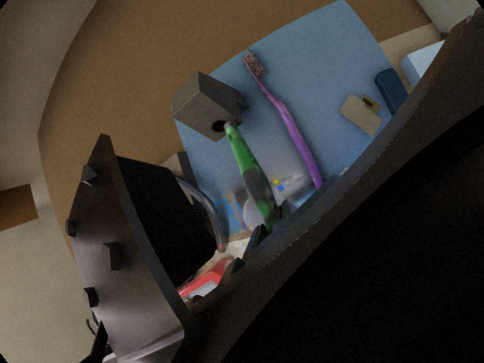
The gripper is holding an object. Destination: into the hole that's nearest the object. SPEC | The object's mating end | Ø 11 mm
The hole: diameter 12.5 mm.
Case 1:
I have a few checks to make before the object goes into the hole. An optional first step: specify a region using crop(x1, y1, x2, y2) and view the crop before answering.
crop(170, 80, 270, 180)
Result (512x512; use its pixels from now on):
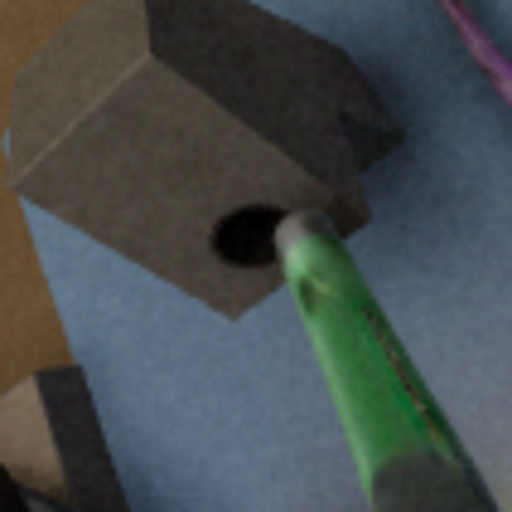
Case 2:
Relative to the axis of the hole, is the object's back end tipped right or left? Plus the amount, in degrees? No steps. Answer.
9 degrees right
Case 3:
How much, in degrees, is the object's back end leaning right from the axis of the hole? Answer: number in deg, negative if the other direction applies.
9
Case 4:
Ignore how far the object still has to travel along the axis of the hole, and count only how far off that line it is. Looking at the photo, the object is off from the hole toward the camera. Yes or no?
Yes
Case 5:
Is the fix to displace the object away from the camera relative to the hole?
Yes
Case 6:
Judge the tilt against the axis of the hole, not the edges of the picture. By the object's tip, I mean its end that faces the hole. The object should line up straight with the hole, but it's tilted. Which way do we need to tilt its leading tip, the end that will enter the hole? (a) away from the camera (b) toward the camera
b
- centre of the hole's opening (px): [254, 236]
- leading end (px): [300, 228]
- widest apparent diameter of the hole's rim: 79 px
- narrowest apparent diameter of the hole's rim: 56 px
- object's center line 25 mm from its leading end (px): [352, 337]
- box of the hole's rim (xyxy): [215, 207, 293, 264]
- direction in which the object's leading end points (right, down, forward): [-0.34, -0.78, 0.52]
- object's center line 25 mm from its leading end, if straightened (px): [328, 349]
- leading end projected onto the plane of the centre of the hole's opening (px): [297, 217]
